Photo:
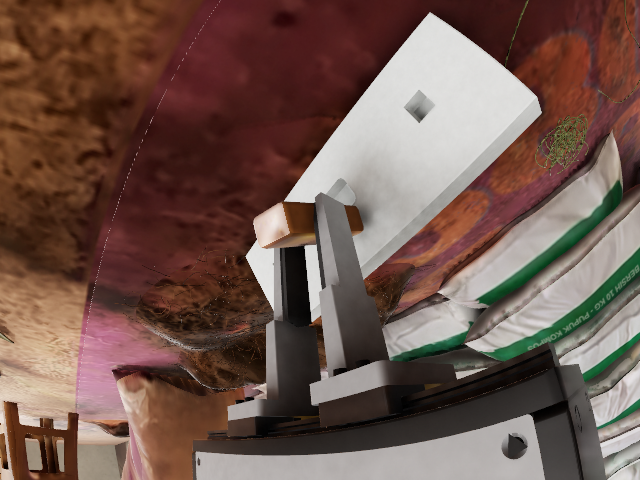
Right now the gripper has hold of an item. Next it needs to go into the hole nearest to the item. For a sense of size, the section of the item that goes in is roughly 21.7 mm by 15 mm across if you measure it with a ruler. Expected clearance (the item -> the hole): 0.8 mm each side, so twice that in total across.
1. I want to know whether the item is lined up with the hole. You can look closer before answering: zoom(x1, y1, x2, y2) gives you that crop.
zoom(210, 130, 430, 350)
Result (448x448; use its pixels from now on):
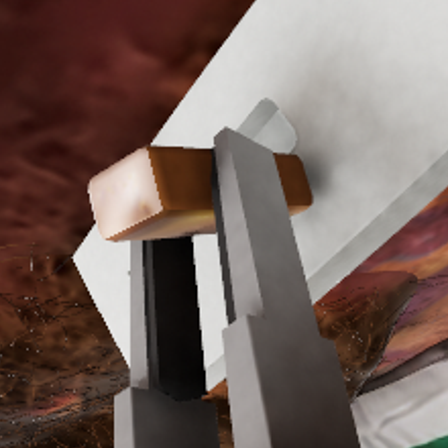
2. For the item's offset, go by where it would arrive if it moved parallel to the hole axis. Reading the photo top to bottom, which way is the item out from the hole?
Toward the bottom
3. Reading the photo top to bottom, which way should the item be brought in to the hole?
Toward the top
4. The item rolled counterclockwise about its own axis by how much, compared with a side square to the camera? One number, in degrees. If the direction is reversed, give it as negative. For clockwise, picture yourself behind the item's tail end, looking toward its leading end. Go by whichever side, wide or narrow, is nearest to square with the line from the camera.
+19
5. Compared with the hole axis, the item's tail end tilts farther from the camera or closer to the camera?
Closer
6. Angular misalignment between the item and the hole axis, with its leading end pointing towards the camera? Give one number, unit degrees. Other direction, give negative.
-2
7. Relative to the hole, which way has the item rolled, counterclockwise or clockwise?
Clockwise
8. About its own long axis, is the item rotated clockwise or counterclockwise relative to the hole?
Clockwise
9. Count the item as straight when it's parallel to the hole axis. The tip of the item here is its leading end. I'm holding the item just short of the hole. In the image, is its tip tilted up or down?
Down
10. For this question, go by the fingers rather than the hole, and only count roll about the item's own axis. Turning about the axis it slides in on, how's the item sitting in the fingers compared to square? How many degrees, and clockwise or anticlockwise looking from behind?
13 degrees clockwise
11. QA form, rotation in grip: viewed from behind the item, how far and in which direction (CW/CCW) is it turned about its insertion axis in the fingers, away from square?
13° CW
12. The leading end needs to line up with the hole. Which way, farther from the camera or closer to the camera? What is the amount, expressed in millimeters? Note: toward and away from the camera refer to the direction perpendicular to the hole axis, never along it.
Farther, 7.9 mm
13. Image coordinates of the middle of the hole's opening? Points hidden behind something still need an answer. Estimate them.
(258, 145)
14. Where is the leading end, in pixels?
(279, 192)
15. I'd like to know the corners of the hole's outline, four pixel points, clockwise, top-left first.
(266, 92), (301, 139), (249, 196), (219, 150)
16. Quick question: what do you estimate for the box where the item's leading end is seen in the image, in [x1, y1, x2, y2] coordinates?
[243, 153, 318, 229]
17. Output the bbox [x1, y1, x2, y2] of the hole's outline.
[219, 92, 301, 196]
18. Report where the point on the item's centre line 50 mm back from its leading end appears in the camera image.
(132, 195)
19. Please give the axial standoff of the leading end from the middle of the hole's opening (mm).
2.4 mm
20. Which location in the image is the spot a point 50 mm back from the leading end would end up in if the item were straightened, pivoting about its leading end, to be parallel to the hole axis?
(127, 211)
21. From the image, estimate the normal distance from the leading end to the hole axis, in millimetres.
15.1 mm
